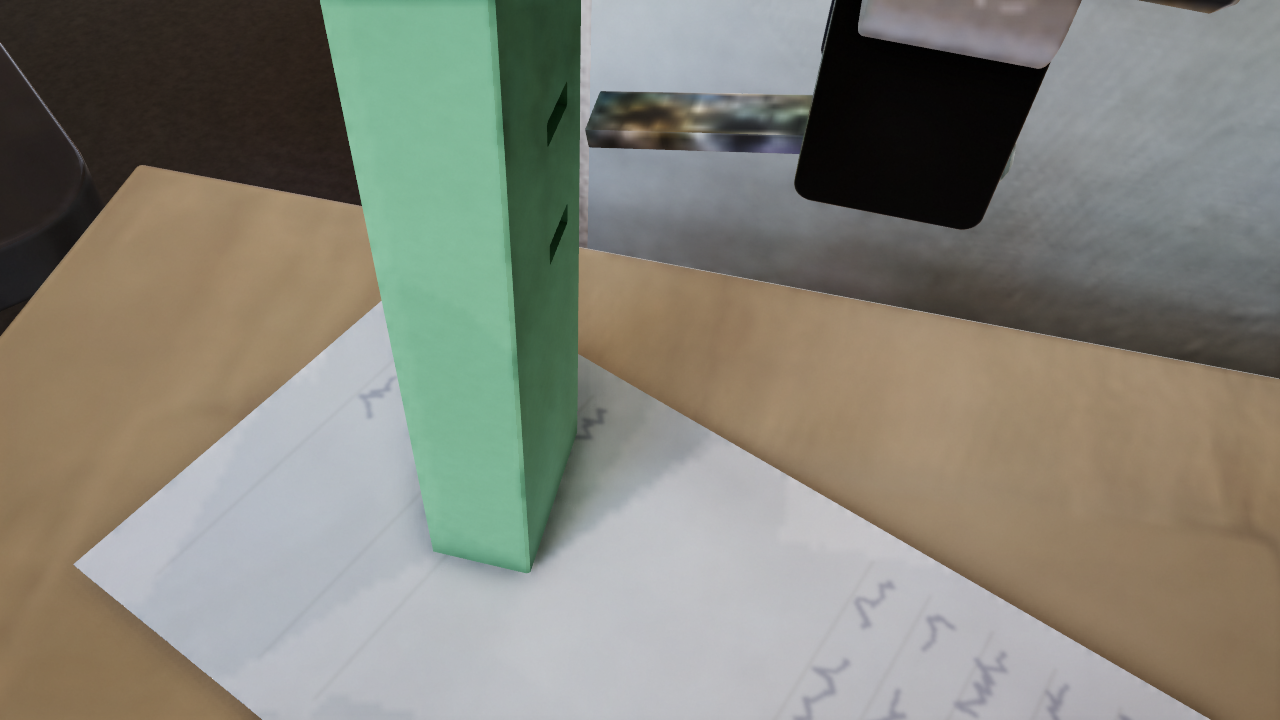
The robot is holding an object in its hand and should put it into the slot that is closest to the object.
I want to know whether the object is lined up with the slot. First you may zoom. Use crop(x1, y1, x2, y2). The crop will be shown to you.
crop(530, 0, 860, 330)
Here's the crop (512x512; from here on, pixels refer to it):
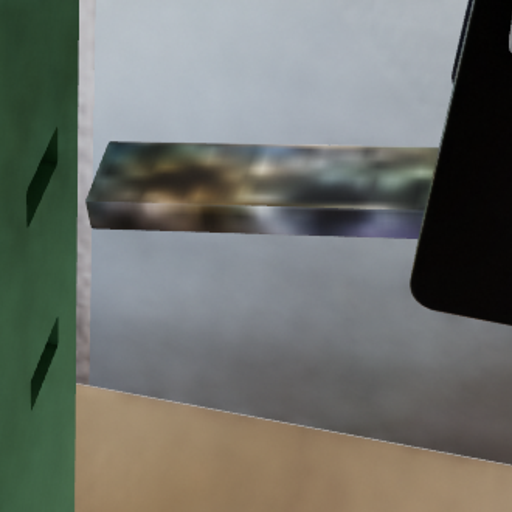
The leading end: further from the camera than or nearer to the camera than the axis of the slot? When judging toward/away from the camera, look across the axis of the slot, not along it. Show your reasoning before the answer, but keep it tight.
Leading end at [99, 184], slot at [42, 176]
Gap along the axis ≈ 3.8 mm
Pushed straight in, it lands at [57, 176]
Its miss has a component of 14.8 px further from the camera
Scale that way ≈ 2.59 px/mm
Offset = 14.8 / 2.59 = 5.7 mm
So: further
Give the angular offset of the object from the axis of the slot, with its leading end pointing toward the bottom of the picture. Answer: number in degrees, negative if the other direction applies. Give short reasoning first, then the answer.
Leading end at [99, 184]
20 mm back along its center line: [329, 191]
If it were straight, that would be at [327, 227]
The difference has a component of 35.5 px toward the top of the picture
At about 12.2 px/mm, that's 35.5 / 12.2 = 2.9 mm
Its back end leans asin(2.9 / 20) = 8° that way, so its leading end points toward the bottom of the picture
So: 8
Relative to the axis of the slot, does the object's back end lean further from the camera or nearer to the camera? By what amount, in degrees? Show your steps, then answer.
If it were straight, the object would be seen about 79° from end-on
It's seen about 73° from end-on
Its back end leans 79 - 73 = 6° nearer to the camera, so its leading end points further from the camera
So: 6° nearer
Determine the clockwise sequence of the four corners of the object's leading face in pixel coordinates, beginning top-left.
[108, 139], [114, 168], [90, 230], [83, 201]
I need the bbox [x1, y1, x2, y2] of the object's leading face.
[83, 139, 114, 230]
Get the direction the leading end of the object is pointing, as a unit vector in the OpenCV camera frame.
[-0.97, -0.08, 0.25]
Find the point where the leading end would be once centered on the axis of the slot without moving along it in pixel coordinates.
[86, 185]
